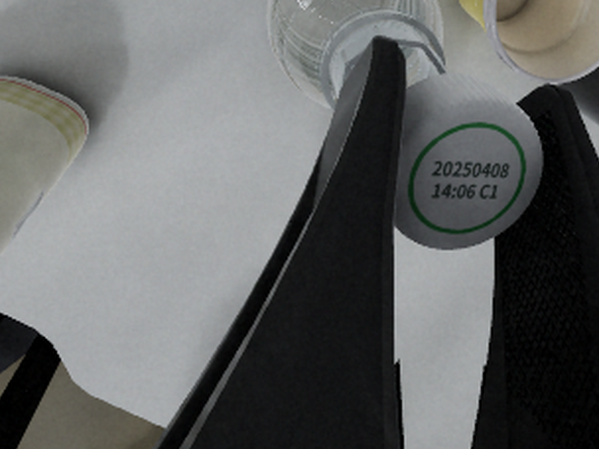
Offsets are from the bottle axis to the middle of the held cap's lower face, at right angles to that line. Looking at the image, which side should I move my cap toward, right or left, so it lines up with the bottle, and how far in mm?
Left, 6.4 mm

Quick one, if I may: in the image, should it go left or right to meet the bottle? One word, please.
left

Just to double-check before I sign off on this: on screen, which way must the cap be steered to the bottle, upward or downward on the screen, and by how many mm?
Upward, 6.1 mm

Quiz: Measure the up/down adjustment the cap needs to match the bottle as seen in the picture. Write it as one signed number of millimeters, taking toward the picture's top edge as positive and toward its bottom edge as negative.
+6.1 mm
